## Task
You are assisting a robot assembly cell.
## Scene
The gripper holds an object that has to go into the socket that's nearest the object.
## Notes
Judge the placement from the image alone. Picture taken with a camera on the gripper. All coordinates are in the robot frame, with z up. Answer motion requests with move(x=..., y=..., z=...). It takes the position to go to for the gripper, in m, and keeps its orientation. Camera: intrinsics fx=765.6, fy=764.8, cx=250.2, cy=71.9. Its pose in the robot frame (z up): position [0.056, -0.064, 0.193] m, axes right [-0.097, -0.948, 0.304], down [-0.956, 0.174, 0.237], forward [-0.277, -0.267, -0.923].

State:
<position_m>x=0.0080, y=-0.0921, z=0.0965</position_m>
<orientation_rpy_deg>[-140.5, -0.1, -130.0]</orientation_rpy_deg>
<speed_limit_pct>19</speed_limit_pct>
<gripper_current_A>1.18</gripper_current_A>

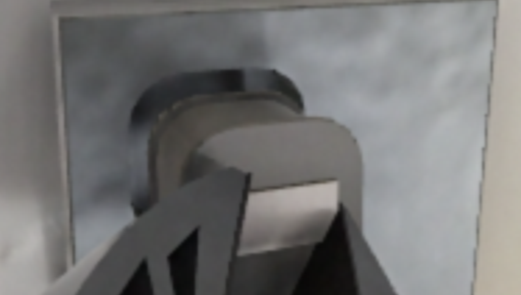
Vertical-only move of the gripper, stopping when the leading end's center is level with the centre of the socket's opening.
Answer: move(x=0.0080, y=-0.0921, z=0.0861)

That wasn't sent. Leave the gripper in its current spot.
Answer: move(x=0.0080, y=-0.0921, z=0.0965)
